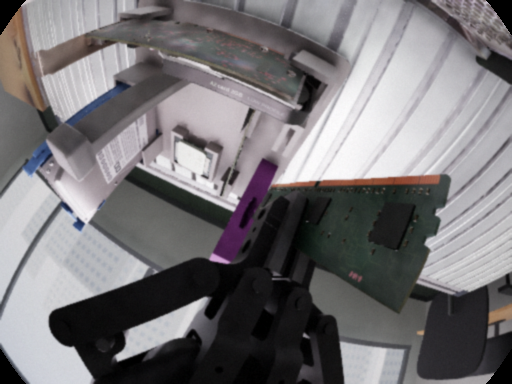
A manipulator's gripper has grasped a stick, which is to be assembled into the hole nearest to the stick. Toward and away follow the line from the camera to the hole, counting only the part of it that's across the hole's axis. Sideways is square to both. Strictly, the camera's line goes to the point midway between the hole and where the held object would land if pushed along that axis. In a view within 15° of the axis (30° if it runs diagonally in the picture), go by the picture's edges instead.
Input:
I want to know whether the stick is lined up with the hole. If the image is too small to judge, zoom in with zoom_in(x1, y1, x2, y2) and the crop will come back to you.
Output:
zoom_in(160, 80, 390, 310)
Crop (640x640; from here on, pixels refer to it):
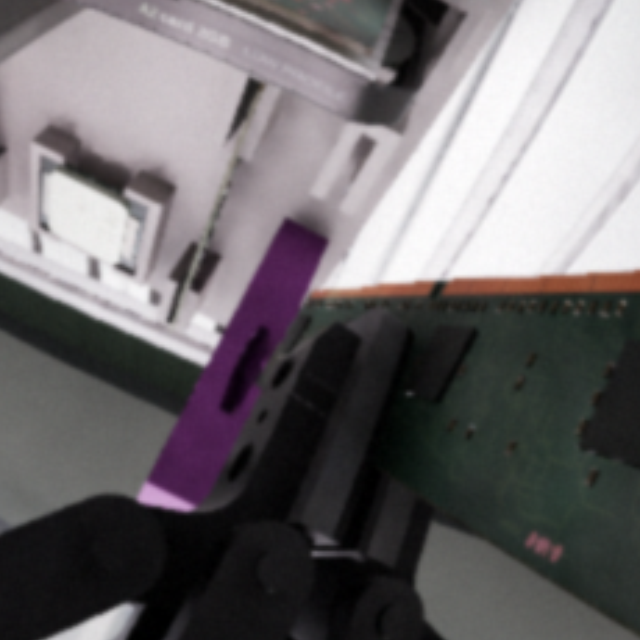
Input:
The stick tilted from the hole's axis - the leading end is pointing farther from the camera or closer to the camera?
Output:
Farther
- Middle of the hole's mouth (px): [247, 367]
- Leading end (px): [285, 338]
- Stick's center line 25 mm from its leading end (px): [311, 343]
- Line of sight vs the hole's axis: 32°
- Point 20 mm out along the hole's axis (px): [267, 337]
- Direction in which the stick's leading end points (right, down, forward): [-0.22, -0.01, 0.98]
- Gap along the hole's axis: 26.9 mm
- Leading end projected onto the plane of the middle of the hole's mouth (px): [256, 379]
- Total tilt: 33°
